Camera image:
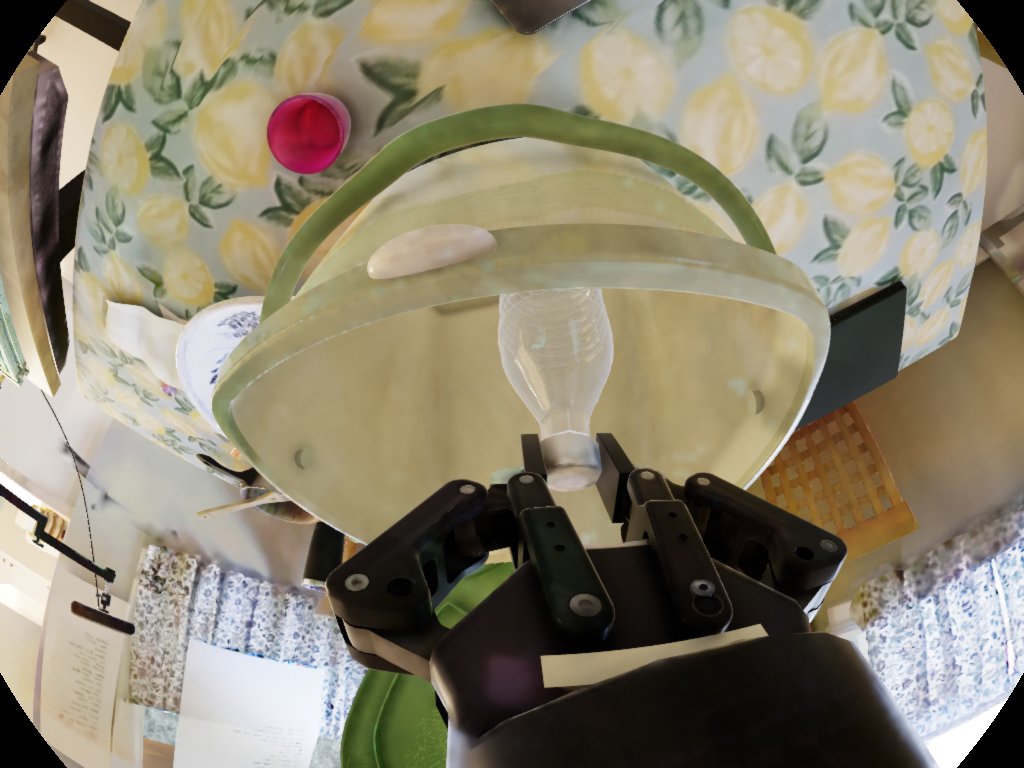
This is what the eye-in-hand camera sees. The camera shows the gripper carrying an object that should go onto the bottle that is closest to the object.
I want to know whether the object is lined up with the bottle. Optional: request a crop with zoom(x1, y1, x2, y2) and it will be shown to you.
zoom(510, 350, 650, 490)
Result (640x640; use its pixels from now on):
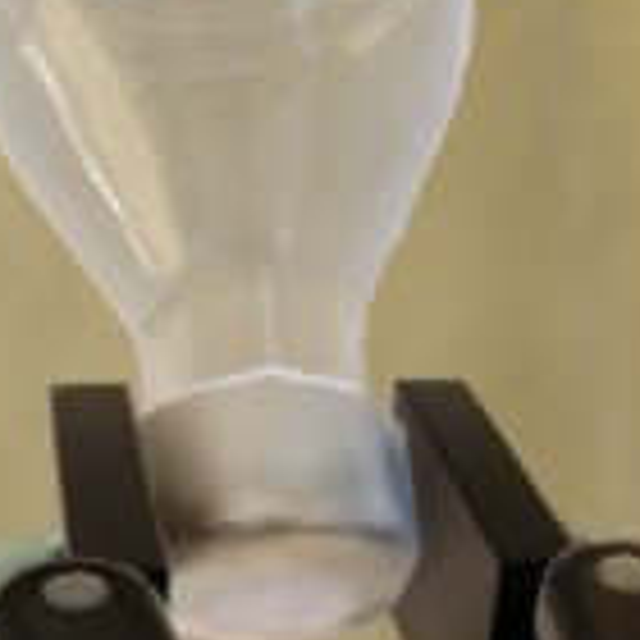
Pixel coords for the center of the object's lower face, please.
[257, 452]
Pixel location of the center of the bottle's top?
[258, 429]
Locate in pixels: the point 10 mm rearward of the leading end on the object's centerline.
[266, 549]
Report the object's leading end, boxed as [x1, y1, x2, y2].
[106, 373, 407, 522]
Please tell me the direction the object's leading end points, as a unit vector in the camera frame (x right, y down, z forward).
[-0.01, -0.78, 0.62]
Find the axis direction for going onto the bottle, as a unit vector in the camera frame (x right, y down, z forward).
[0.00, -0.77, 0.63]
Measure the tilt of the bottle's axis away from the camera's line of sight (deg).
60 degrees
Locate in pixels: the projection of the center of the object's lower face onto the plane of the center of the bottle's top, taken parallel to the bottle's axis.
[251, 376]
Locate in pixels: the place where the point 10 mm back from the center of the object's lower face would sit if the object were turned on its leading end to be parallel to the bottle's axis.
[266, 548]
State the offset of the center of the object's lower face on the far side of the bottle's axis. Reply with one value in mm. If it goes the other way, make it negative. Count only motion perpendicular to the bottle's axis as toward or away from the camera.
-10.1
